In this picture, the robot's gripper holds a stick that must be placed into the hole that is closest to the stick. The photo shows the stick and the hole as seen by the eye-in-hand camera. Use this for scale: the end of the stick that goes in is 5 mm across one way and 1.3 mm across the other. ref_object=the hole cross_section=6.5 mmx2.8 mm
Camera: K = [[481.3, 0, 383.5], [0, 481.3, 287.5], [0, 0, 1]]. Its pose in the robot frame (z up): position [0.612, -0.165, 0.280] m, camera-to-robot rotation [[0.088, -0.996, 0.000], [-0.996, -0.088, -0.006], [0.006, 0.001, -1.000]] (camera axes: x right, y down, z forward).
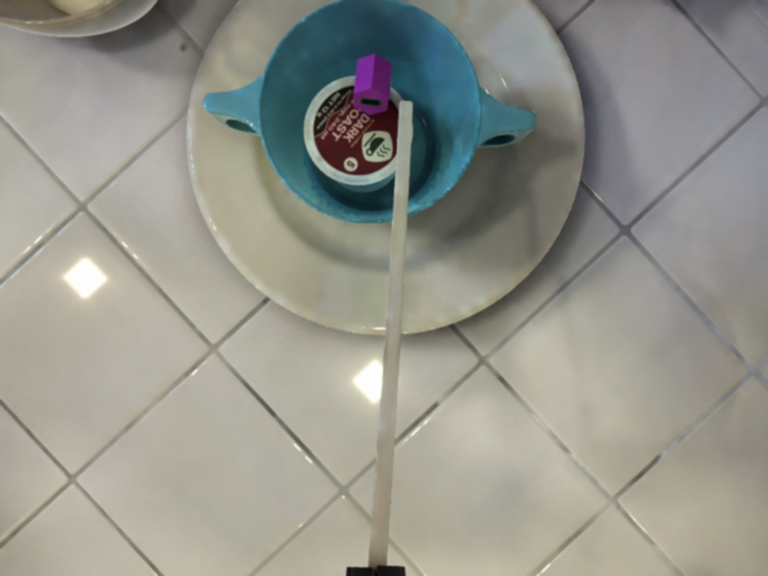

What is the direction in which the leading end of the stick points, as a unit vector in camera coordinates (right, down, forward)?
[0.07, -0.95, 0.32]

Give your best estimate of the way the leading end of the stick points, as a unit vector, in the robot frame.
[0.95, 0.01, -0.32]

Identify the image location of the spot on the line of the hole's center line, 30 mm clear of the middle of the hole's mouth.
x=363, y=169

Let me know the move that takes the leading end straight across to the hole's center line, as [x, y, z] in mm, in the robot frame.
[-2.5, 13.5, -7.2]

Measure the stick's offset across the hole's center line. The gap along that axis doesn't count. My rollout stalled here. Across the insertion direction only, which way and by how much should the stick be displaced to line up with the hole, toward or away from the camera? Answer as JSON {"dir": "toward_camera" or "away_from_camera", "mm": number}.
{"dir": "away_from_camera", "mm": 7.9}

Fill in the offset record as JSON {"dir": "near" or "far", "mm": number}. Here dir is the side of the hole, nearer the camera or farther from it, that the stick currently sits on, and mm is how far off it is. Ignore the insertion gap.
{"dir": "near", "mm": 7.9}

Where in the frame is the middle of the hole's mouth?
x=370, y=102

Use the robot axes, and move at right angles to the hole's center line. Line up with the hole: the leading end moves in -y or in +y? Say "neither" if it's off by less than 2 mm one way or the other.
+y

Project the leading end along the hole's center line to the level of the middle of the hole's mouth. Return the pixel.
x=407, y=91

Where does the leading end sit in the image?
x=406, y=102

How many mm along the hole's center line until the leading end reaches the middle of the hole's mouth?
4.9 mm
